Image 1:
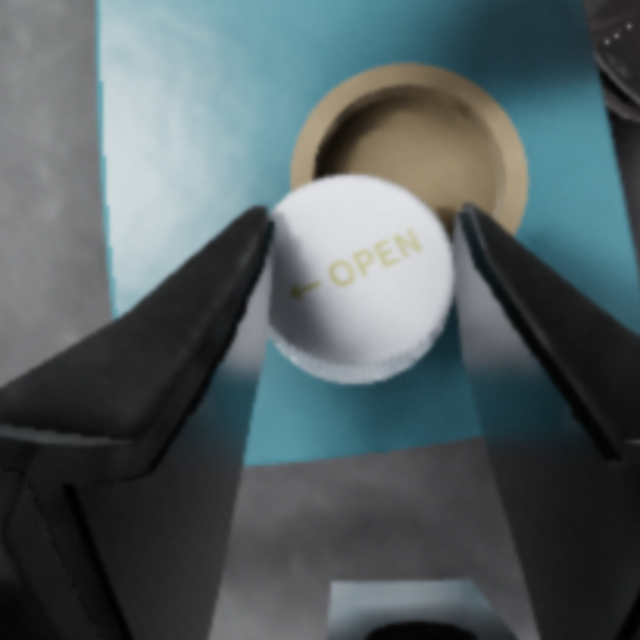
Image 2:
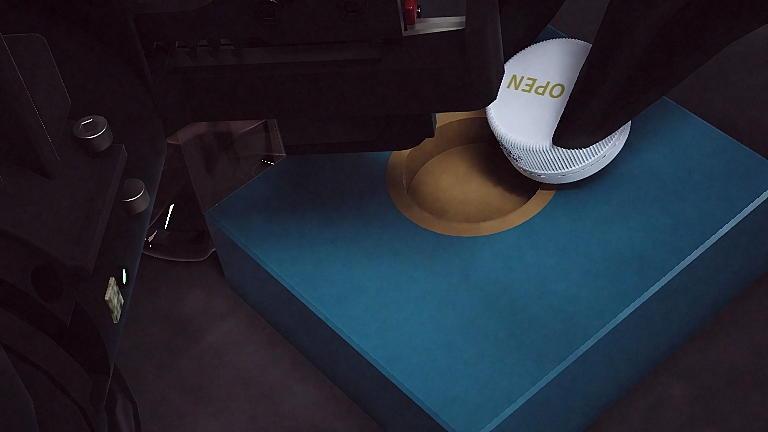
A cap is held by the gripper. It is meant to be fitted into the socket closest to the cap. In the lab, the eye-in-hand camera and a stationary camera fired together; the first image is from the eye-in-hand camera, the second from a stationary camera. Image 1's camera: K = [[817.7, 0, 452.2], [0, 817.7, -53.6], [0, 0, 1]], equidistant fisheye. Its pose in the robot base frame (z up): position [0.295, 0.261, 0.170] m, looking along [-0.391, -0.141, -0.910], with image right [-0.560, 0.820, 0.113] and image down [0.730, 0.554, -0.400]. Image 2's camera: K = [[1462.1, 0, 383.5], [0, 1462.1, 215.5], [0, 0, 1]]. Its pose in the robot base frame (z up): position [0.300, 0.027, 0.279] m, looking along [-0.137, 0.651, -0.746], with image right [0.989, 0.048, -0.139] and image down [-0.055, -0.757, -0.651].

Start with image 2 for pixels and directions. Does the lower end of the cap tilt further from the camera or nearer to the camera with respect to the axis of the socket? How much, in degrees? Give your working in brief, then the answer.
Lower end at [567, 128]
10 mm back along its center line: [554, 103]
If it were straight, that would be at [565, 96]
The difference has a component of 4.3 px nearer to the camera
At about 3.16 px/mm, that's 4.3 / 3.16 = 1.4 mm
Its back end leans asin(1.4 / 10) = 8° that way, so its lower end points further from the camera
=> 8° further
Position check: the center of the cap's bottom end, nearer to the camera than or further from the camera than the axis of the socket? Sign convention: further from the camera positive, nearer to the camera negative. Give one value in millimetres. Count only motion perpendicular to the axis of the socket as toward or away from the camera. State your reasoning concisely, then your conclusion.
Lower end at [567, 128], socket at [473, 168]
Gap along the axis ≈ 7.8 mm
Pushed straight in, it lands at [568, 151]
Its miss has a component of 7.1 px further from the camera
Scale that way ≈ 3.14 px/mm
Offset = 7.1 / 3.14 = 2.3 mm
=> 2.3
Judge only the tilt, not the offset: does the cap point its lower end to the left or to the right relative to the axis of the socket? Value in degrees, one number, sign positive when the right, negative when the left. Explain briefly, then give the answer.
Lower end at [567, 128]
10 mm back along its center line: [554, 103]
If it were straight, that would be at [565, 96]
The difference has a component of 11.1 px to the left
At about 4.52 px/mm, that's 11.1 / 4.52 = 2.5 mm
Its back end leans asin(2.5 / 10) = 14° that way, so its lower end points to the right
=> 14
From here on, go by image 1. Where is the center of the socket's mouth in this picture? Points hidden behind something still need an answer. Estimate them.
[410, 177]
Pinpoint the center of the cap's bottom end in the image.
[352, 293]
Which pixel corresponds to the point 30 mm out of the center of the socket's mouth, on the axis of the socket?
[424, 149]
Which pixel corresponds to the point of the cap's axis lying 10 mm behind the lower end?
[353, 275]
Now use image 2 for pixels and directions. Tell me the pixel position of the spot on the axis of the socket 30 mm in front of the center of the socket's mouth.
[460, 75]
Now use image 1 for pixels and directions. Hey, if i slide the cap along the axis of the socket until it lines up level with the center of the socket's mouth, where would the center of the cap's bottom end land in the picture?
[353, 292]
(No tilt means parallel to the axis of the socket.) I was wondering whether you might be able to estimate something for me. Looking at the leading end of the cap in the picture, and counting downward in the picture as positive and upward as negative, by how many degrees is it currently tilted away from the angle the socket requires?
+16°
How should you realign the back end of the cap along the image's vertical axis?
Tilt it down
